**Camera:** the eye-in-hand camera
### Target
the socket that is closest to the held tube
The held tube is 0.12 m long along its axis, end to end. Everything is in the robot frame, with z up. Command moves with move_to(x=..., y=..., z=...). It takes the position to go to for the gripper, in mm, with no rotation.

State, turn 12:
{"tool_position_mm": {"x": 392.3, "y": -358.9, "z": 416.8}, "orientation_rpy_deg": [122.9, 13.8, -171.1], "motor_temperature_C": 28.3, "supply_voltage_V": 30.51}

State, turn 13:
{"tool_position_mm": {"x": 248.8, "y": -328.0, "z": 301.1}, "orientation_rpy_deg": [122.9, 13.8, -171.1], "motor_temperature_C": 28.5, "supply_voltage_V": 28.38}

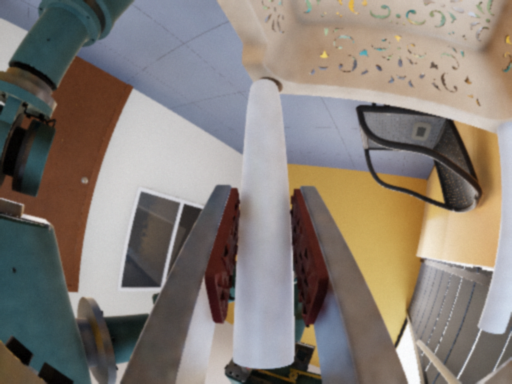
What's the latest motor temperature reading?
28.5 C
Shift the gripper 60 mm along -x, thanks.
move_to(x=188.8, y=-328.0, z=301.1)
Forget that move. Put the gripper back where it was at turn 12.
move_to(x=392.3, y=-358.9, z=416.8)
